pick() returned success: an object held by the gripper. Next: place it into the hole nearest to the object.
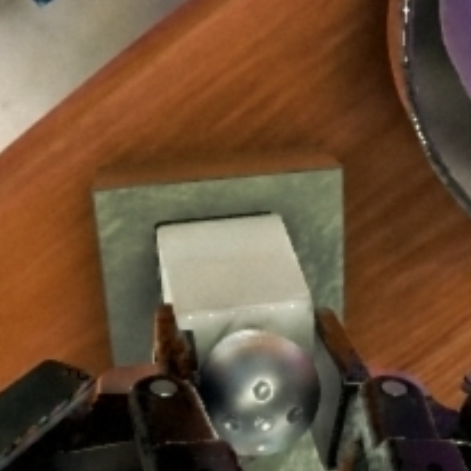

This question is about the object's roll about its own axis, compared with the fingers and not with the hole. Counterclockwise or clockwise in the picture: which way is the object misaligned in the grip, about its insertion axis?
counterclockwise
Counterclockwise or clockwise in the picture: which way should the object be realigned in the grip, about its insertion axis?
clockwise
